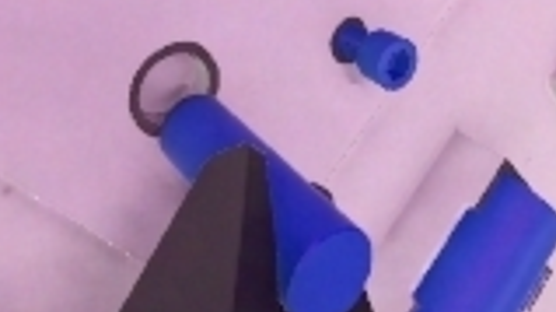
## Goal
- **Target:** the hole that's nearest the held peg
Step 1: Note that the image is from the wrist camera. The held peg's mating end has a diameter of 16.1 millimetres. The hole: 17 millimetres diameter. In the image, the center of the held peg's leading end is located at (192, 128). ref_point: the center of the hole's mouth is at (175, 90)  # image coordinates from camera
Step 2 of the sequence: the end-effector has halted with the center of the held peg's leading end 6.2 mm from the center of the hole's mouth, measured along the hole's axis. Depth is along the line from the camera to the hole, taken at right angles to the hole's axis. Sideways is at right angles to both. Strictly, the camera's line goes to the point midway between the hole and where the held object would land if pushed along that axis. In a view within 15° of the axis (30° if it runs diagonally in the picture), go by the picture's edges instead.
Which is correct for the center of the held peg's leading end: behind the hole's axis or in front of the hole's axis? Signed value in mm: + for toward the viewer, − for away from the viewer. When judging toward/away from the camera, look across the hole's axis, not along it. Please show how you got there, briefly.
Leading end at (192, 128), hole at (175, 90)
Gap along the axis ≈ 6.2 mm
Pushed straight in, it lands at (181, 116)
Its miss has a component of 21.2 px away from the viewer
Scale that way ≈ 3.72 px/mm
Offset = 21.2 / 3.72 = 5.7 mm
Final answer: -5.7

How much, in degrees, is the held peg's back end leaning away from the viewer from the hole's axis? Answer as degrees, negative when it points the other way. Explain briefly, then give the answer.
Leading end at (192, 128)
30 mm back along its center line: (264, 205)
If it were straight, that would be at (263, 201)
The difference has a component of 3.1 px away from the viewer
At about 4.2 px/mm, that's 3.1 / 4.2 = 0.7 mm
Its back end leans asin(0.7 / 30) = 1° that way, so its leading end points toward the viewer
Final answer: 1

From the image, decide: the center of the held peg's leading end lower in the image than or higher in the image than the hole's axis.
lower

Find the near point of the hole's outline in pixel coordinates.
(152, 66)

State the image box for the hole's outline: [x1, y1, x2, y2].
[139, 53, 210, 127]

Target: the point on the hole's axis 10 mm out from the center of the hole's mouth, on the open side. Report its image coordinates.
(194, 108)
